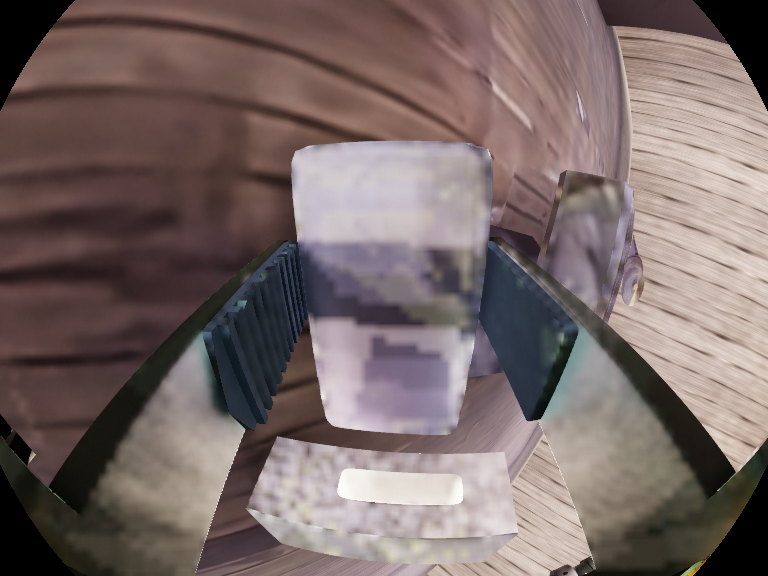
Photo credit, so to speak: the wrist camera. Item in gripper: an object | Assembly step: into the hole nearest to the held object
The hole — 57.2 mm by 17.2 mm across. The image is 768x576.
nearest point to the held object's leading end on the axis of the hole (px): [402, 449]
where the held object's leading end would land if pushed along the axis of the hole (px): [391, 464]

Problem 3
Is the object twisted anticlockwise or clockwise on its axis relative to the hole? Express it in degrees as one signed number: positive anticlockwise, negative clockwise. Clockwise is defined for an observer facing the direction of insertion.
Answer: -1

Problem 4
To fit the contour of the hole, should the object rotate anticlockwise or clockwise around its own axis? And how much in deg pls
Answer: anticlockwise, 1 degree

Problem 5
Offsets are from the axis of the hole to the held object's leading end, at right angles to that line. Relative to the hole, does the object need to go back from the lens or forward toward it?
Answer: Forward toward the lens, 13.2 mm.

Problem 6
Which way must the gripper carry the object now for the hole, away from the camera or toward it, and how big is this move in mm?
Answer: Toward the camera, 13.2 mm.
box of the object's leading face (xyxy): [329, 406, 452, 436]
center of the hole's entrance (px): [400, 487]

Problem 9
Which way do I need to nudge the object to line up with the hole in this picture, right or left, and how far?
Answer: Right, 4.7 mm

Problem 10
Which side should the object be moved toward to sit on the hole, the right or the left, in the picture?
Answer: right
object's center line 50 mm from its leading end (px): [391, 316]

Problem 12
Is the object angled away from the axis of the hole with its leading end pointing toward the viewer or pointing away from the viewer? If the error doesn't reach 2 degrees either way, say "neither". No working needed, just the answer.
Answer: neither
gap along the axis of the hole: 34.3 mm
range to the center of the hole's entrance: 14.4 cm

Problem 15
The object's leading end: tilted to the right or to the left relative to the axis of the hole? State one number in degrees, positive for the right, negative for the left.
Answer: 0
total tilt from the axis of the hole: 1 degree
